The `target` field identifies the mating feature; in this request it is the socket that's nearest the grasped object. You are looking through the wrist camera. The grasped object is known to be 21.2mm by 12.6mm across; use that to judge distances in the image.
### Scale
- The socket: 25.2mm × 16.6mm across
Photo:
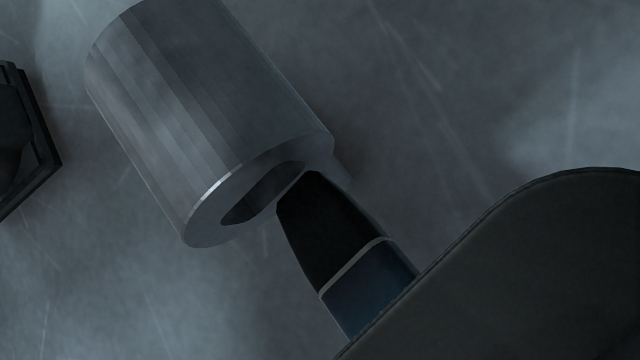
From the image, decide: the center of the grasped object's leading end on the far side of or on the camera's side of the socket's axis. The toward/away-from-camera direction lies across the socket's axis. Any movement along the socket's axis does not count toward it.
Far side
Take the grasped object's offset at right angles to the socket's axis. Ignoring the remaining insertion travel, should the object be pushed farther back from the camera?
No.
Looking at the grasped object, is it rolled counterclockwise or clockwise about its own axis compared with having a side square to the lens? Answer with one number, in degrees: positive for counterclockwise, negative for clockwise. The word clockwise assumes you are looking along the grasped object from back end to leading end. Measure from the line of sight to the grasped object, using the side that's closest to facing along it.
19
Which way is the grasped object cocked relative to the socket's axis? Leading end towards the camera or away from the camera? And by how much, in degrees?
13° away
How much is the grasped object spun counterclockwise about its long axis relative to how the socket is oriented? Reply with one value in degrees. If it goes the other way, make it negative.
-4
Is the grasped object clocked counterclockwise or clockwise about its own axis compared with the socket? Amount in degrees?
4° clockwise
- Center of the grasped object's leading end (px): [295, 188]
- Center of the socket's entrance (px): [263, 193]
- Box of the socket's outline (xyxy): [220, 160, 305, 225]
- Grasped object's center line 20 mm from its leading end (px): [339, 246]
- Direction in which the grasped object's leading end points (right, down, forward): [-0.55, -0.68, 0.49]
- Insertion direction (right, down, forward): [-0.59, -0.76, 0.28]
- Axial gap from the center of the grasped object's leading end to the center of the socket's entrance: 3 mm
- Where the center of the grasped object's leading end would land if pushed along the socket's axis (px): [289, 180]
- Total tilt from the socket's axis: 13°
